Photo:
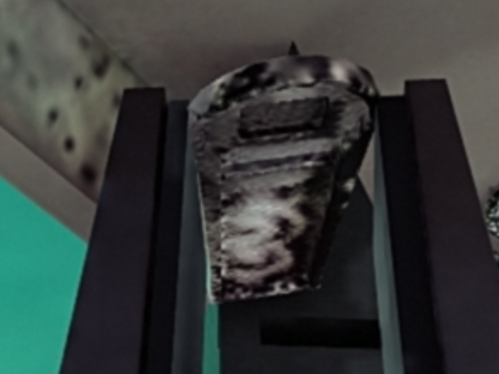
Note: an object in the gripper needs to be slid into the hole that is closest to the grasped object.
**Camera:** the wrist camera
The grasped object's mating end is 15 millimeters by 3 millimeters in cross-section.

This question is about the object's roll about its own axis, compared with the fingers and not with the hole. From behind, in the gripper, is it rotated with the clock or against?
against
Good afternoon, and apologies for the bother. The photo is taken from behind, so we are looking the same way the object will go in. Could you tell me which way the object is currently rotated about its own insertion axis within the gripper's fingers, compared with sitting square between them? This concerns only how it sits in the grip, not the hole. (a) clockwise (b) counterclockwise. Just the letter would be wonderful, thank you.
b
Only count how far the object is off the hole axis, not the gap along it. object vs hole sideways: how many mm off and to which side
9 mm, left
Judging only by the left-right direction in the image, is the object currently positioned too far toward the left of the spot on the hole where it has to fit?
Yes
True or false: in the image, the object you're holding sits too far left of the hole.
True
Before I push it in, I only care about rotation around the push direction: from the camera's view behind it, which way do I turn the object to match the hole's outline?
Clockwise
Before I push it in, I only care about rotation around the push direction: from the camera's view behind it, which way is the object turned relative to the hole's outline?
Counterclockwise
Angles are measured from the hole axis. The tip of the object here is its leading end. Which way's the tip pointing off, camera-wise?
Away from the camera.
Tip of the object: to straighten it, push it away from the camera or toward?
Toward
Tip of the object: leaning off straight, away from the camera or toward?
Away
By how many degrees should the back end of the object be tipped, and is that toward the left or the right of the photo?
3.9°, toward the right.
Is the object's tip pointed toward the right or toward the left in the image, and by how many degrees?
Toward the right, 3.9°
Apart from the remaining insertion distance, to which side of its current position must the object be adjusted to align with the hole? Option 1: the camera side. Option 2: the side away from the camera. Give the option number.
1
